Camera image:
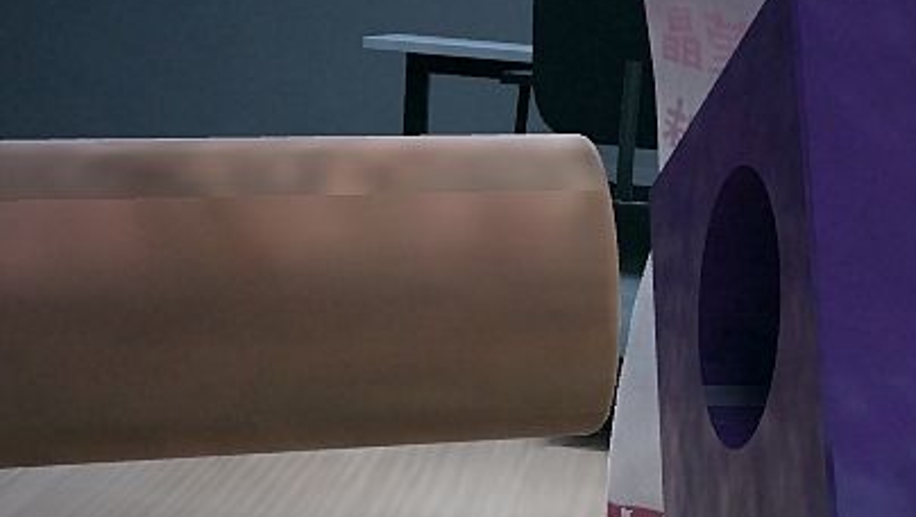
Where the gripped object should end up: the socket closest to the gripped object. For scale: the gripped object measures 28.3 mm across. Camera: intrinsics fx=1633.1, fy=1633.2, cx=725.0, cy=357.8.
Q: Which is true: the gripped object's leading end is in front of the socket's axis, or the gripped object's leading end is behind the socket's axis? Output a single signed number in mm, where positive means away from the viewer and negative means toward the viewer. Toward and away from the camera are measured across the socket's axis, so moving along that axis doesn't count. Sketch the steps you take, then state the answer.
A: Leading end at [593, 284], socket at [735, 307]
Gap along the axis ≈ 17.8 mm
Pushed straight in, it lands at [772, 291]
Its miss has a component of 35.5 px toward the viewer
Scale that way ≈ 2.93 px/mm
Offset = 35.5 / 2.93 = 12.1 mm
So: -12.1

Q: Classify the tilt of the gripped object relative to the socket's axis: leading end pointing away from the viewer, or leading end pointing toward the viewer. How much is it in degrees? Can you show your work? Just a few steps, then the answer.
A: Leading end at [593, 284]
50 mm back along its center line: [27, 304]
If it were straight, that would be at [24, 261]
The difference has a component of 2.0 px away from the viewer
At about 1.5 px/mm, that's 2.0 / 1.5 = 1.3 mm
Its tail end leans asin(1.3 / 50) = 1° that way, so its leading end points toward the viewer
So: toward, 1°

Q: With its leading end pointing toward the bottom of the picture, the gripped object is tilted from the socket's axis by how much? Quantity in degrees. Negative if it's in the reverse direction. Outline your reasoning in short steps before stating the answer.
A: Leading end at [593, 284]
50 mm back along its center line: [27, 304]
If it were straight, that would be at [24, 261]
The difference has a component of 42.6 px toward the bottom of the picture
At about 11.55 px/mm, that's 42.6 / 11.55 = 3.7 mm
Its tail end leans asin(3.7 / 50) = 4° that way, so its leading end points toward the top of the picture
So: -4

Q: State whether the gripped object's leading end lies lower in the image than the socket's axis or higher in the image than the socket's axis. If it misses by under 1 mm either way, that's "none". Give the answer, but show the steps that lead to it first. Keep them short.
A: Leading end at [593, 284], socket at [735, 307]
Gap along the axis ≈ 17.8 mm
Pushed straight in, it lands at [772, 291]
Its miss has a component of 17.1 px toward the top of the picture
Scale that way ≈ 9.86 px/mm
Offset = 17.1 / 9.86 = 1.7 mm
So: higher

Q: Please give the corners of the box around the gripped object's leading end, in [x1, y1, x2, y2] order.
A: [568, 133, 623, 433]

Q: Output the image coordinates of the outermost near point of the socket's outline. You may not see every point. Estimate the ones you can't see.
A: [780, 310]

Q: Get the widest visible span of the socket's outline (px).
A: 284 px

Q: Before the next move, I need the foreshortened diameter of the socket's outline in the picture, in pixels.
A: 82 px

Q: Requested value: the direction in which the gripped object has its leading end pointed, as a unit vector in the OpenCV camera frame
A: [0.97, -0.05, 0.25]
